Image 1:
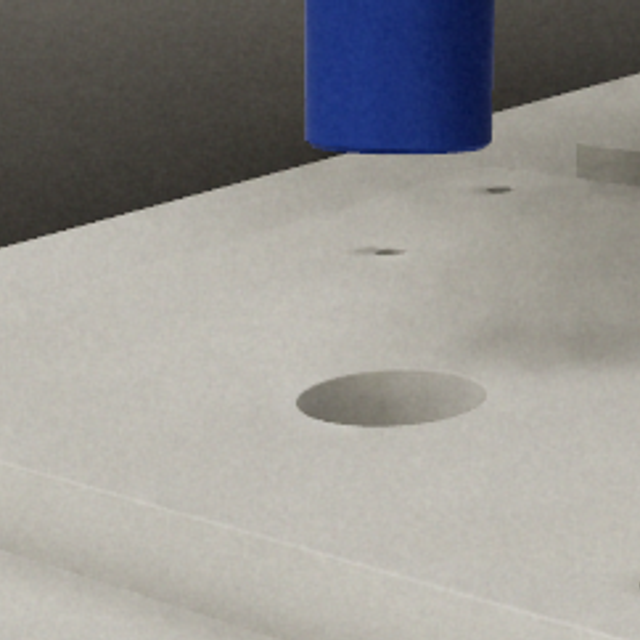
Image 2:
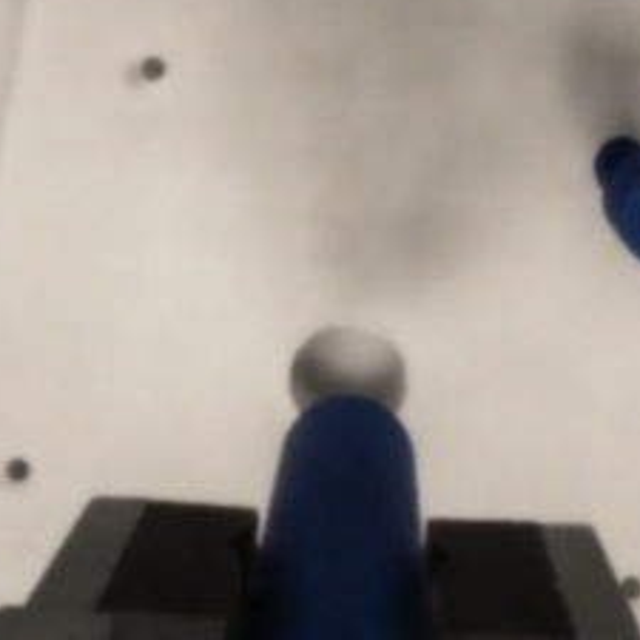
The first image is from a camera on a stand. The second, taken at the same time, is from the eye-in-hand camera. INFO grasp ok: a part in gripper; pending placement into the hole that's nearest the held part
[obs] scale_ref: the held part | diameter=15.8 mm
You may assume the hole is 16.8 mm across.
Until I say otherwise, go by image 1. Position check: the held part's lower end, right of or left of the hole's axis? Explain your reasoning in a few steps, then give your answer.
Leading end at (398, 146), hole at (391, 396)
Gap along the axis ≈ 21.3 mm
Pushed straight in, it lands at (409, 390)
Its miss has a component of 17.9 px right
Scale that way ≈ 11.31 px/mm
Offset = 17.9 / 11.31 = 1.6 mm
So: right
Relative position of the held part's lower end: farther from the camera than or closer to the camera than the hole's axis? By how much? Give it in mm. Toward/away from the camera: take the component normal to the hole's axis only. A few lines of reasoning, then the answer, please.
Image 1: leading end at (398, 146), hole at (391, 396)
Image 2: leading end at (347, 463), hole at (348, 380)
Let g be the gap along the axis, d the offset away from image 1's camera, and s the offset to the right in image 1
s ≈ 1.6 mm
In image 1 it looks 20.8 mm out along the axis: 0.96 g + 0.29 d = 20.8
In image 2 it looks 8.6 mm out along the axis: 0.49 g - 0.72 d - 0.5 s = 8.6
Solving: g = 21.2 mm, d = 1.4 mm
So: farther, 1.4 mm
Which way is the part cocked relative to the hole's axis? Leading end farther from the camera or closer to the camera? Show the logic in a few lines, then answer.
If it were straight, the part would be seen about 79° from end-on
It's seen about 85° from end-on
Its back end leans 85 - 79 = 6° farther from the camera, so its leading end points closer to the camera
So: closer
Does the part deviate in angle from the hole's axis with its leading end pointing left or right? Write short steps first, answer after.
Leading end at (398, 146)
10 mm back along its center line: (399, 22)
If it were straight, that would be at (392, 24)
The difference has a component of 6.9 px right
At about 12.02 px/mm, that's 6.9 / 12.02 = 0.6 mm
Its back end leans asin(0.6 / 10) = 3° that way, so its leading end points left
So: left
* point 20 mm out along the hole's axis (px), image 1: (380, 166)
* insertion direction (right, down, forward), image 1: [0.05, 0.90, 0.43]
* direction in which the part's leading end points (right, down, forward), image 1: [-0.01, 0.94, 0.34]
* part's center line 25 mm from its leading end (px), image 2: (337, 612)
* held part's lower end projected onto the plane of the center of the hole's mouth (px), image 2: (352, 366)
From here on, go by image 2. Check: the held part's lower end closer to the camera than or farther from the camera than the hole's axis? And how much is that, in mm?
closer, 2.1 mm
